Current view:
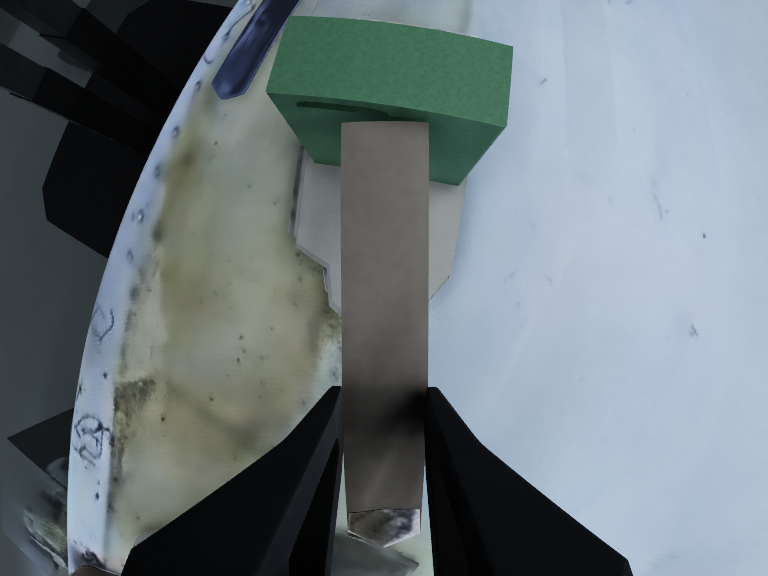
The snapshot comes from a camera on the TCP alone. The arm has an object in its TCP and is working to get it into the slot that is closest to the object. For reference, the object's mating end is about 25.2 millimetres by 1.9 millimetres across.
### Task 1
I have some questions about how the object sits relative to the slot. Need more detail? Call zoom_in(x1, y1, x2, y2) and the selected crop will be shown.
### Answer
zoom_in(160, 0, 620, 460)
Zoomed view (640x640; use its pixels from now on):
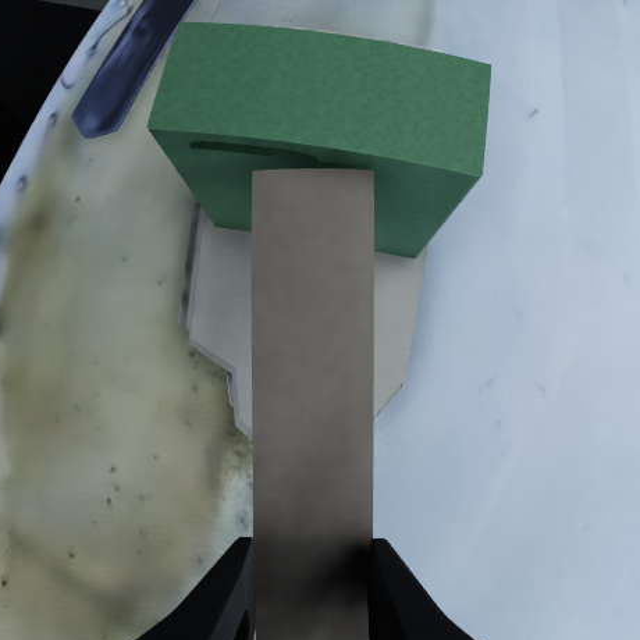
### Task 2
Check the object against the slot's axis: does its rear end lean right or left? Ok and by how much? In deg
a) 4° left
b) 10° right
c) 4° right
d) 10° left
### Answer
b
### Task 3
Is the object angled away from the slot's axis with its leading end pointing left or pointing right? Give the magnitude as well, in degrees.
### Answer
Left, 10°
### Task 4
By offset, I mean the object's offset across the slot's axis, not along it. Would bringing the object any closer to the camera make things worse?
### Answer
Yes
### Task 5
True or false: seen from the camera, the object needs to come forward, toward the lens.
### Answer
False
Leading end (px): (313, 170)
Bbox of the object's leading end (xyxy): [252, 168, 373, 172]
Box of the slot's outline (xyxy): [187, 141, 316, 161]
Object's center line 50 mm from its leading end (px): (312, 411)
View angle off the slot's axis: 68°
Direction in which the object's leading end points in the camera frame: [0.00, -1.00, -0.06]
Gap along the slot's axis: 2.9 mm
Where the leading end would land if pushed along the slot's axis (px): (315, 157)
